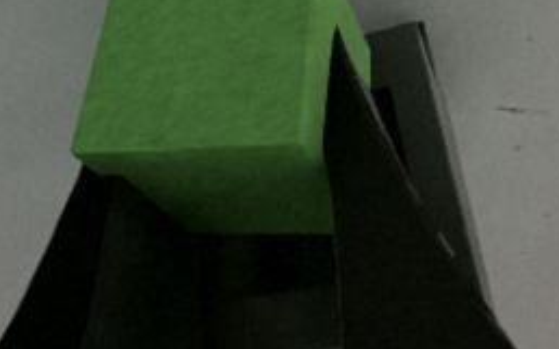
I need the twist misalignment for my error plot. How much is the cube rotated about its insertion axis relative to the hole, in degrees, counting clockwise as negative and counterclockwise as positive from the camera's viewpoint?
-10°

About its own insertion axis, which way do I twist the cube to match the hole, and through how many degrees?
Counterclockwise, through 10 degrees.

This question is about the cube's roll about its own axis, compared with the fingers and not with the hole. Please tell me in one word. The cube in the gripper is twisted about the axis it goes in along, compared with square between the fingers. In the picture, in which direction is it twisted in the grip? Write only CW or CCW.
CW

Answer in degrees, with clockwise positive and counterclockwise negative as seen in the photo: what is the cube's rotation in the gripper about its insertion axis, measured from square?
+10°

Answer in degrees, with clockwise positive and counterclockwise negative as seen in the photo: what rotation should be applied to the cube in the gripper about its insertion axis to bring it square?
-10°

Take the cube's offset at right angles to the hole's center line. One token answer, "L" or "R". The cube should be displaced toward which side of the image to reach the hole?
R

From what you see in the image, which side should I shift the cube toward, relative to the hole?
The right

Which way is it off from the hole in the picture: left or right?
Left

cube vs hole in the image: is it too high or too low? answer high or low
high
